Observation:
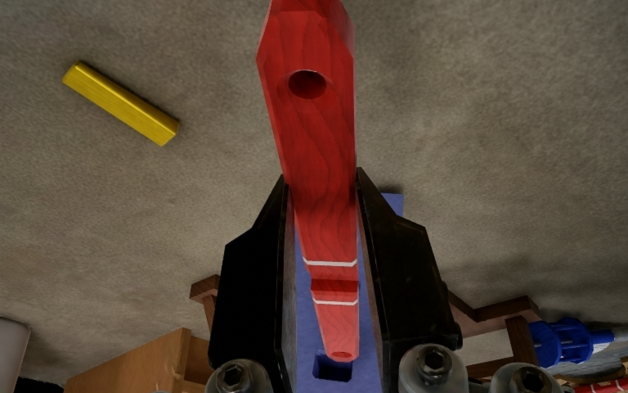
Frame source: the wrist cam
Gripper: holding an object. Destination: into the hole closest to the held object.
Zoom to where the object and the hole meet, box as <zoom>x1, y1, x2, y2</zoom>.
<zoom>270, 280, 380, 390</zoom>
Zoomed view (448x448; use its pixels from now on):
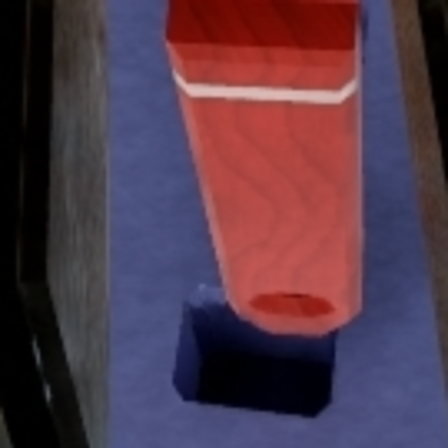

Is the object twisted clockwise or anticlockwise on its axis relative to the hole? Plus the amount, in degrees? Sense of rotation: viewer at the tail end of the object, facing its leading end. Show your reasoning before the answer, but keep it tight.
Across its leading end, its midline runs from (261,290) to (335,295)
Matched to the hole, that would run from (261,288) to (334,297)
So it's rolled about 3° anticlockwise
Answer: anticlockwise, 3°

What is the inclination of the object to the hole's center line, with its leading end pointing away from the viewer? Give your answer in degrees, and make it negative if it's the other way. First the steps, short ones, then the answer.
If it were straight, the object would be seen about 19° from end-on
It's seen about 15° from end-on
Its tail end leans 19 - 15 = 4° toward the viewer, so its leading end points away from the viewer
Answer: 4

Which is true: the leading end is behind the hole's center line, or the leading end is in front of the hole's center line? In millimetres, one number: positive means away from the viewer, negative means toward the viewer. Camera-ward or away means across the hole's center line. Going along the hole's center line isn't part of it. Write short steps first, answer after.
Leading end at (298,293), hole at (256,350)
Gap along the axis ≈ 3.3 mm
Pushed straight in, it lands at (299,300)
Its miss has a component of 41.9 px away from the viewer
Scale that way ≈ 7.18 px/mm
Offset = 41.9 / 7.18 = 5.8 mm
Answer: 5.8

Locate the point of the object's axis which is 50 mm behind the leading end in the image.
(284,180)

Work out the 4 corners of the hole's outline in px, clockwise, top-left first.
(186,283), (340,302), (328,419), (169,399)

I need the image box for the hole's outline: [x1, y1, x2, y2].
[169, 283, 340, 419]

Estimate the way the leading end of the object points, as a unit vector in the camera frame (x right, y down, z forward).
[0.08, 0.54, 0.84]

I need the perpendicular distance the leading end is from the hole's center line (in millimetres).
9.2 mm
